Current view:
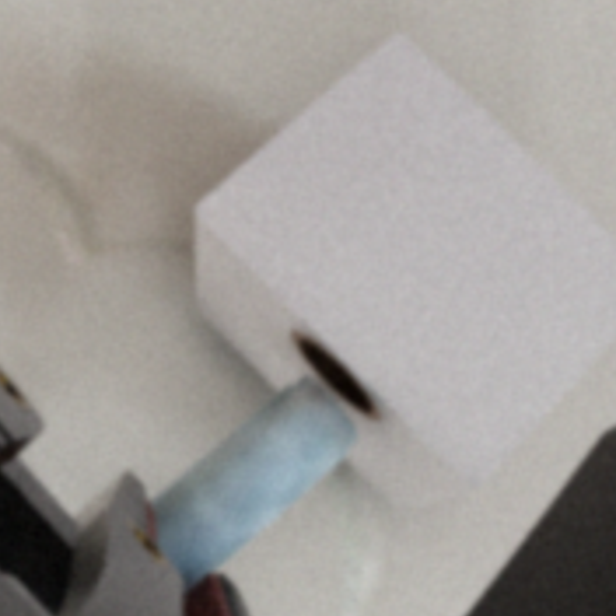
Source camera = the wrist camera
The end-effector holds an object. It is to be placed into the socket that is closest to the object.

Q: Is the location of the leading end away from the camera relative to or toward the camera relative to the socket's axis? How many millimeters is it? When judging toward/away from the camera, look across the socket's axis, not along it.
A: Unclear from this view: probably between 0.0 mm and 12.0 mm away. A closer look or another angle would help.
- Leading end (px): (334, 404)
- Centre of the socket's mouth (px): (335, 376)
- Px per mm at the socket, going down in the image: 6.0
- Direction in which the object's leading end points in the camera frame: [0.75, -0.65, 0.15]
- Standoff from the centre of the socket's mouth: 2.5 mm
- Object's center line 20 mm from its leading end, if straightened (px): (252, 486)
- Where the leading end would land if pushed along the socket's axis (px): (345, 394)
